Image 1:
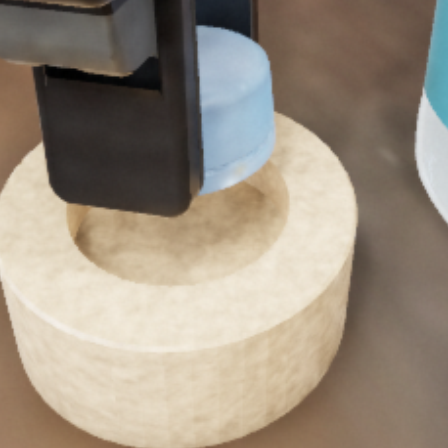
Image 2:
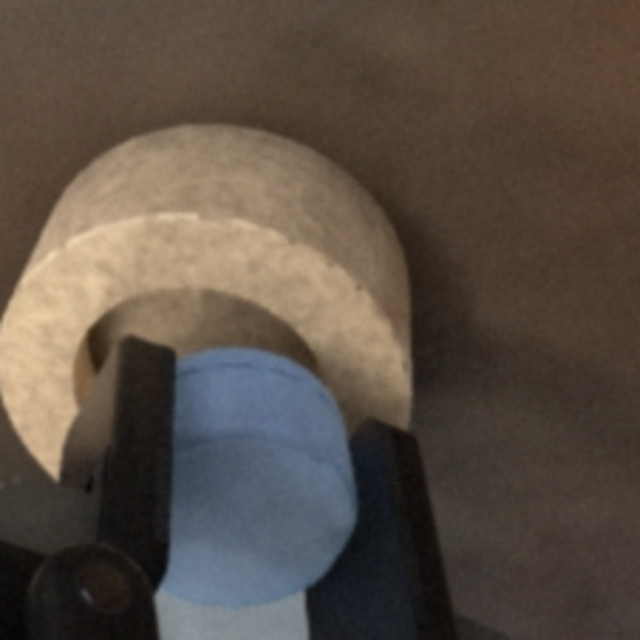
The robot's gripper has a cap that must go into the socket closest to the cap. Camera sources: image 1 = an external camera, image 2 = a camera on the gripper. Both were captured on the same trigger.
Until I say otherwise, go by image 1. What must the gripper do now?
Tilt the cap's tail end 3.1° to the right and 9.6° toward the viewer, pivoting on its leading end. Shift the cap 5.4 mm toward the viewer. Then push it straight in.
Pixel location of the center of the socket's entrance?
[179, 200]
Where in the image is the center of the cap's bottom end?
[182, 146]
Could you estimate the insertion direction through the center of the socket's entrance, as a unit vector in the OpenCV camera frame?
[-0.07, 0.78, 0.62]
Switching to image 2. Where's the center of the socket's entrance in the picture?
[198, 394]
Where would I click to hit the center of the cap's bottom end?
[229, 439]
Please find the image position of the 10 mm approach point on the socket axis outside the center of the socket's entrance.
[187, 443]
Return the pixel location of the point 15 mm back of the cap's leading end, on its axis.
[235, 520]
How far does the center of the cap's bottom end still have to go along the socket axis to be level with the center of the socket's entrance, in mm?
7.2 mm
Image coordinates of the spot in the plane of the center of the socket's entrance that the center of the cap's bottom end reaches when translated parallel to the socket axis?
[235, 404]
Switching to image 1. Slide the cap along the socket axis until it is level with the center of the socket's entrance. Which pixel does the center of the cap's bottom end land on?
[183, 178]
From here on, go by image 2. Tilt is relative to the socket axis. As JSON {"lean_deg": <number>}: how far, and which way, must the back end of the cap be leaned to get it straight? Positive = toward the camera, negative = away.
{"lean_deg": -3.9}
